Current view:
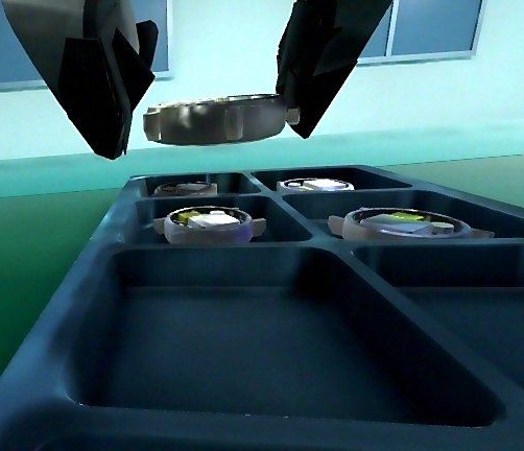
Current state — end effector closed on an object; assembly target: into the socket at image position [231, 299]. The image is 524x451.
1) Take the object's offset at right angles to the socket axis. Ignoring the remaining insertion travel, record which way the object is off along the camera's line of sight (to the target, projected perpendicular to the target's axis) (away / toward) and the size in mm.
Away, 33 mm

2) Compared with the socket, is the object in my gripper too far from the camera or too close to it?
It's too far from the camera.

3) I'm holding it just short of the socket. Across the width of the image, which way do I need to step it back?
To the right.

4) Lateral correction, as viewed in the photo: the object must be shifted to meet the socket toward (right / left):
Right

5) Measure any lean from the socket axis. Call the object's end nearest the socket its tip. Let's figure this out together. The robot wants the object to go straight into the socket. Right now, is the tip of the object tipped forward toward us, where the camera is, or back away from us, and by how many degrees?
Back away from us, 4 degrees.

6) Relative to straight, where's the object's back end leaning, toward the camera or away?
It's leaning toward the camera.

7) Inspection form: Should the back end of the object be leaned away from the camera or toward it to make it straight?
The back end should be leaned 4° away from the camera.
